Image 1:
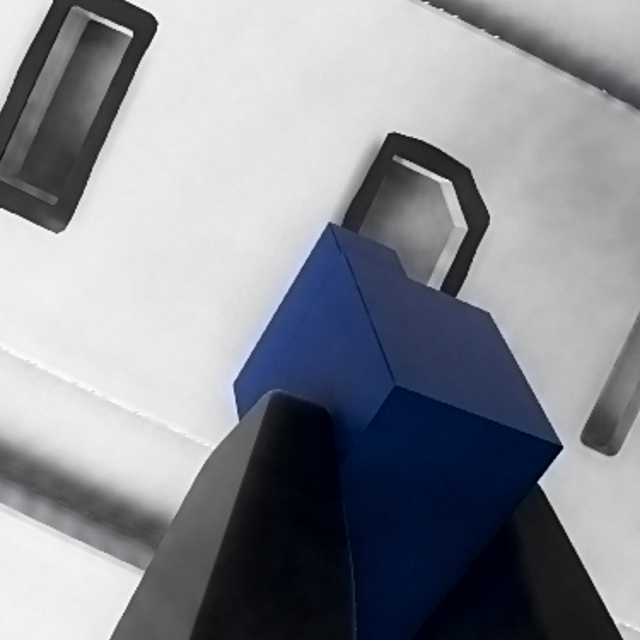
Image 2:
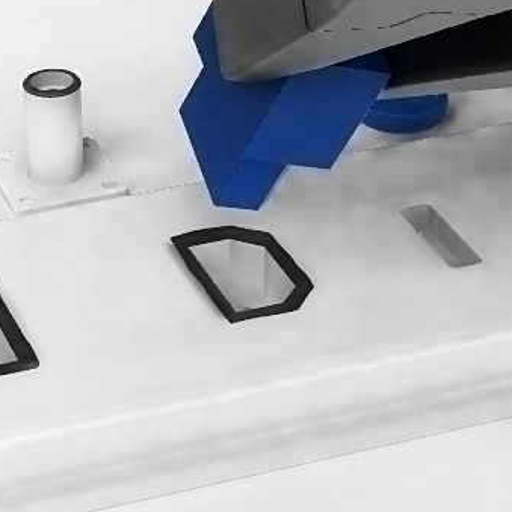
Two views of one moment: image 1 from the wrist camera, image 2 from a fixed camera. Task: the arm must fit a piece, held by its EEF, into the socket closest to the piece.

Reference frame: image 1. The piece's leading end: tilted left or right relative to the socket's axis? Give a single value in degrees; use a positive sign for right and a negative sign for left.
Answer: -9

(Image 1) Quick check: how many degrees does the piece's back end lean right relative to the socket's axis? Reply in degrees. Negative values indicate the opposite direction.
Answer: 9

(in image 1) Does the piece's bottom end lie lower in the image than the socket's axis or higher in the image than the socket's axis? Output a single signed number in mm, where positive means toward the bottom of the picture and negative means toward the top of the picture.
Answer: 4

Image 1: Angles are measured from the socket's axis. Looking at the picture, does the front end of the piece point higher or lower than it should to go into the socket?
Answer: higher
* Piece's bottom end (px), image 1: x=323, y=323
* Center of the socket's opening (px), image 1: x=400, y=259
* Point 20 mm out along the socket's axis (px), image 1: x=422, y=274
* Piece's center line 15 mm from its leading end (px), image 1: x=358, y=437
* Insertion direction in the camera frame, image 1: [-0.03, -0.09, 1.00]
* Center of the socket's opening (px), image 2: x=245, y=269
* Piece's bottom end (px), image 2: x=225, y=160
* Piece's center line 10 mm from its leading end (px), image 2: x=260, y=102
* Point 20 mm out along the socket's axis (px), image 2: x=246, y=134
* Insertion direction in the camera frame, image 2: [0.05, 0.85, 0.52]
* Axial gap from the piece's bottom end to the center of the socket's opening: 21 mm
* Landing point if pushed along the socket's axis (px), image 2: x=224, y=304
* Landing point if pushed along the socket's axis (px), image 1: x=319, y=298
